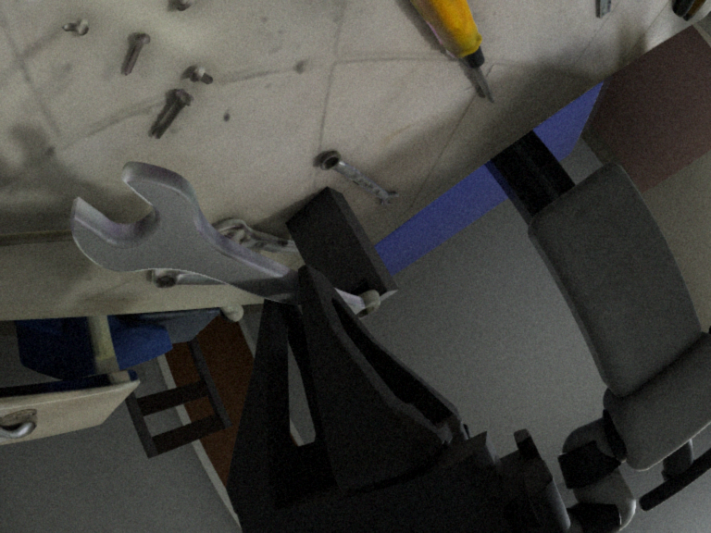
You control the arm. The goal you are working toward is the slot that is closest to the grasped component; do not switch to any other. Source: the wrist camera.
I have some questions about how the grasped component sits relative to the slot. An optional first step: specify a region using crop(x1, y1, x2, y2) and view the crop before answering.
crop(300, 280, 430, 410)
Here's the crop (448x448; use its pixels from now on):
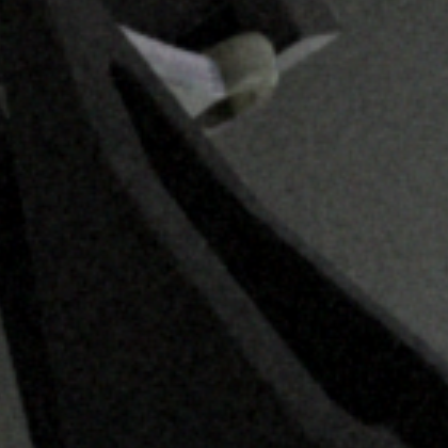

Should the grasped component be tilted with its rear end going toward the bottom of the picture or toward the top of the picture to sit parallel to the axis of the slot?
Down

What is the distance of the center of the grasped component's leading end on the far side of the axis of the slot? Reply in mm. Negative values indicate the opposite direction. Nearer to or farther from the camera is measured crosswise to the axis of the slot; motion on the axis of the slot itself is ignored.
-12.0

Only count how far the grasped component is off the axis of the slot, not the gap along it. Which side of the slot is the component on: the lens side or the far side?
the lens side

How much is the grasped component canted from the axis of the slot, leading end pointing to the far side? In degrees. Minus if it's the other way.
+5

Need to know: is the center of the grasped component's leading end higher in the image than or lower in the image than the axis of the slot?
Lower

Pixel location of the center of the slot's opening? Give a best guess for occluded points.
x=184, y=45

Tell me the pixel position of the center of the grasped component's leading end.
x=238, y=100

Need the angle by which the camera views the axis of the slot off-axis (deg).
27°

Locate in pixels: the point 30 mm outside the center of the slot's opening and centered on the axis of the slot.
x=101, y=54

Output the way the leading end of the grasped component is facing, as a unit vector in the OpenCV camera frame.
[0.40, 0.27, 0.88]

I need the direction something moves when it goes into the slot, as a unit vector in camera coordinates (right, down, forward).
[0.45, 0.03, 0.89]

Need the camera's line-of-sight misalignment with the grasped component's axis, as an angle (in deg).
23°

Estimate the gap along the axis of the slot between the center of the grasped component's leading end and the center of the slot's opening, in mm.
6.6 mm

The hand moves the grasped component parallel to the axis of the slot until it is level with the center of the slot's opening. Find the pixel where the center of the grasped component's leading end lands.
x=253, y=97

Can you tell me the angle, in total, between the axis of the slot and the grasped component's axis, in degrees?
14°
